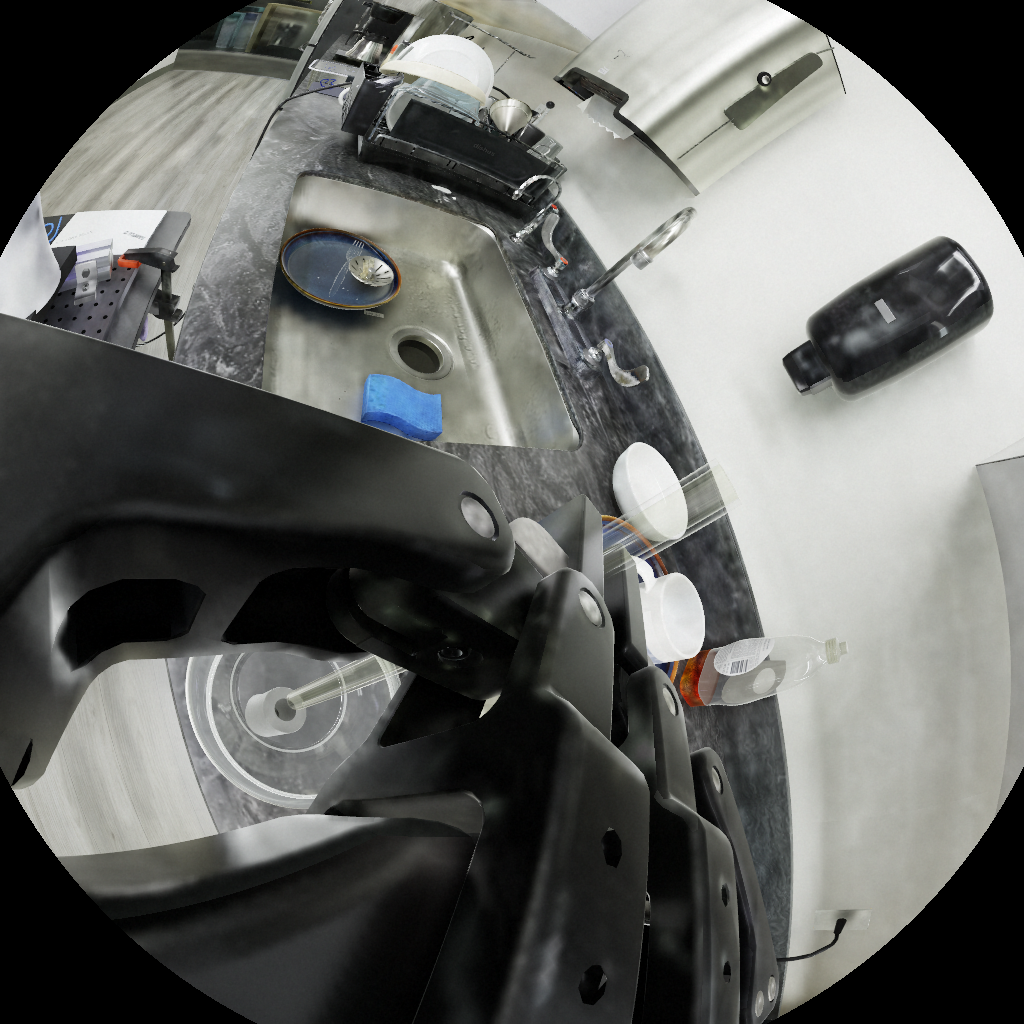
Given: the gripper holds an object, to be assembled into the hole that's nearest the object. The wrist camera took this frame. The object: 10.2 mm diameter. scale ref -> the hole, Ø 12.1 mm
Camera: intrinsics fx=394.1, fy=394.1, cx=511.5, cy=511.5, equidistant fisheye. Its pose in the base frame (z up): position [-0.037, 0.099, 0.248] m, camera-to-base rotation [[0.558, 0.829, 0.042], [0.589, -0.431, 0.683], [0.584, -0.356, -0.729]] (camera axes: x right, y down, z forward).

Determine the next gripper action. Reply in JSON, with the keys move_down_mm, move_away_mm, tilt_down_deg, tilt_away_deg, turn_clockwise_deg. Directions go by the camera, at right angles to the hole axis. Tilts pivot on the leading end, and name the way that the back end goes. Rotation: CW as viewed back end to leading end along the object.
{"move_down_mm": 2.8, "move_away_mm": -7.2, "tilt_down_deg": 1, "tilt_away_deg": 2, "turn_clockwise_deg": 0}

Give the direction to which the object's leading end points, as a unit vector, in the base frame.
[0.02, -0.32, -0.95]

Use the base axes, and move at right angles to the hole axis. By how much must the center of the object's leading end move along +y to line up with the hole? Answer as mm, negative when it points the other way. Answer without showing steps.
-7.2

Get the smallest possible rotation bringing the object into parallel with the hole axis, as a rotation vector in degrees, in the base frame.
[-2, 1, 0]

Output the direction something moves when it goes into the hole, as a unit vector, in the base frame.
[0.00, -0.35, -0.94]
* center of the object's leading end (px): [295, 700]
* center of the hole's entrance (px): [285, 709]
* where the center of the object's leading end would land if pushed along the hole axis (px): [294, 700]
